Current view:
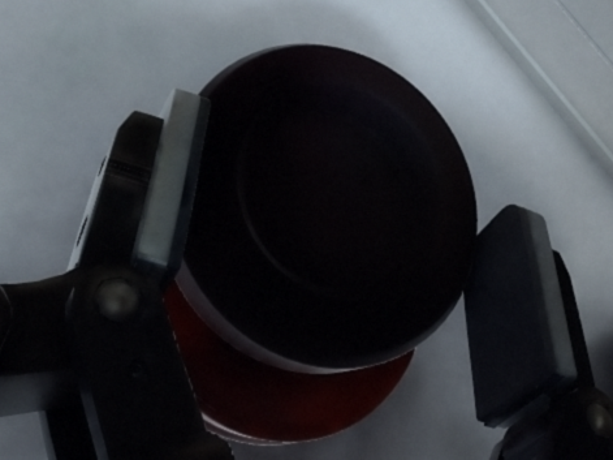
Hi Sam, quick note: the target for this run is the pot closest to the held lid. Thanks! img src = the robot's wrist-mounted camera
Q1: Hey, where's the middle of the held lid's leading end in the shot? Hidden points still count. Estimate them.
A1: (310, 210)

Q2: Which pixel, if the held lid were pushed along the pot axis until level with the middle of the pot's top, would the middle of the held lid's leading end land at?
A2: (299, 218)

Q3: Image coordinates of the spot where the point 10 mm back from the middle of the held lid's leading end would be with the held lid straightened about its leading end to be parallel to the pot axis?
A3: (330, 195)

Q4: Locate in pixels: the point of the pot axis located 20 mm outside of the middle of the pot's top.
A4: (333, 247)

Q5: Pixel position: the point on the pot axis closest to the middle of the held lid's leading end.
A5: (304, 265)

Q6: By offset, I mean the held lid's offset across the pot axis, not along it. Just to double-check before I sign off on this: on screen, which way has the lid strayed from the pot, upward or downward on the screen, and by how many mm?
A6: Upward, 12 mm

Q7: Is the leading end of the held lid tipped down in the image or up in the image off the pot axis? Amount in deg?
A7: 1 degree up

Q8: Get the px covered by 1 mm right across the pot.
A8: 4.4

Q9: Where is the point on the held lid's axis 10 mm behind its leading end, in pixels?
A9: (329, 196)

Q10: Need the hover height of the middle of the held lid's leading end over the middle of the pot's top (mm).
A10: 6

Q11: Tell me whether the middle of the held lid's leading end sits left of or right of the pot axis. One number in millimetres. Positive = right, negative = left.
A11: 1

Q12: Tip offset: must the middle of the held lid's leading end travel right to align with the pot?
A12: No

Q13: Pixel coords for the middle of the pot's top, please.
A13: (293, 271)
